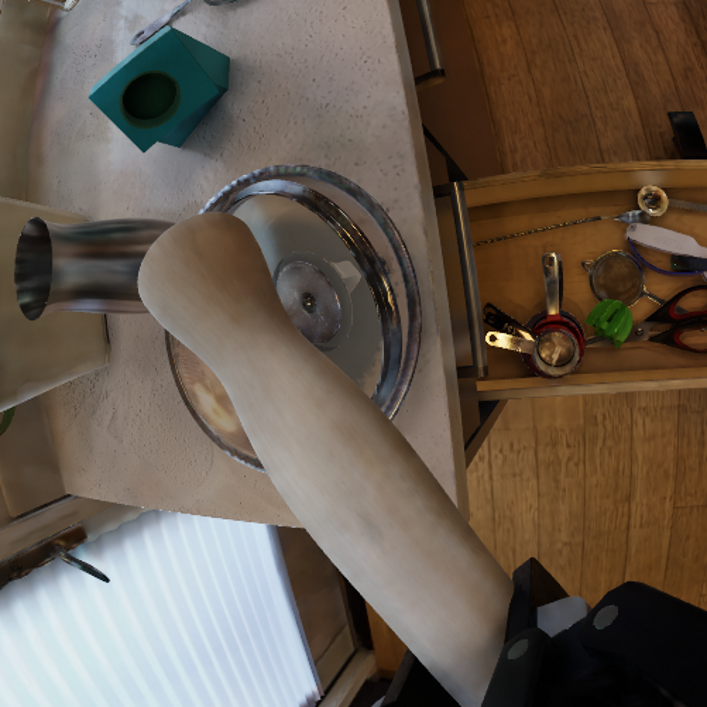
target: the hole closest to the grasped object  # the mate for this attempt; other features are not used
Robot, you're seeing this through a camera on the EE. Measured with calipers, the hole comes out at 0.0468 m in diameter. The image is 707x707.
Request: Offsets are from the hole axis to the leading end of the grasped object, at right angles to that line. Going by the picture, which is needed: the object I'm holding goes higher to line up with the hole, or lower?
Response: higher

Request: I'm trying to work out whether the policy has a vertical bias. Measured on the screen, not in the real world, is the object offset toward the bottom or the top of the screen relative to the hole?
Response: Bottom

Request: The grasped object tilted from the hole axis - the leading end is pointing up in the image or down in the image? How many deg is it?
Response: Up, 11 deg

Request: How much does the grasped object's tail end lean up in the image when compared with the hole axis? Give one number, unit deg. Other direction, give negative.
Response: -11

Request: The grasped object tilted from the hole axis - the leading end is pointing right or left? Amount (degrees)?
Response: Left, 11 deg

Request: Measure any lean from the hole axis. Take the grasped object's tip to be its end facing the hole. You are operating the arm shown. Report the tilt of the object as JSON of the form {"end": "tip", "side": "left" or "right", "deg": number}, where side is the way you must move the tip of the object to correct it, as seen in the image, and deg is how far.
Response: {"end": "tip", "side": "right", "deg": 11}

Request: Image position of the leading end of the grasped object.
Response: [193, 262]

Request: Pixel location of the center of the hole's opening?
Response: [150, 100]

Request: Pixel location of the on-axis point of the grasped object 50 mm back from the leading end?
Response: [262, 361]

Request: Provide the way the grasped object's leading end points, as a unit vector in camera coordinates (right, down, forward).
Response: [-0.62, -0.76, 0.21]

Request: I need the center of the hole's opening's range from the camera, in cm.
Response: 39.9 cm

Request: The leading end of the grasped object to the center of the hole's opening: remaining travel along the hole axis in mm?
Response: Can't tell exactly from nearly end-on: probably 229 to 270 mm. A look from the side would settle it.

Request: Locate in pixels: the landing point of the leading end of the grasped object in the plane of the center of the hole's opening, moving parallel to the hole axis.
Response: [153, 101]
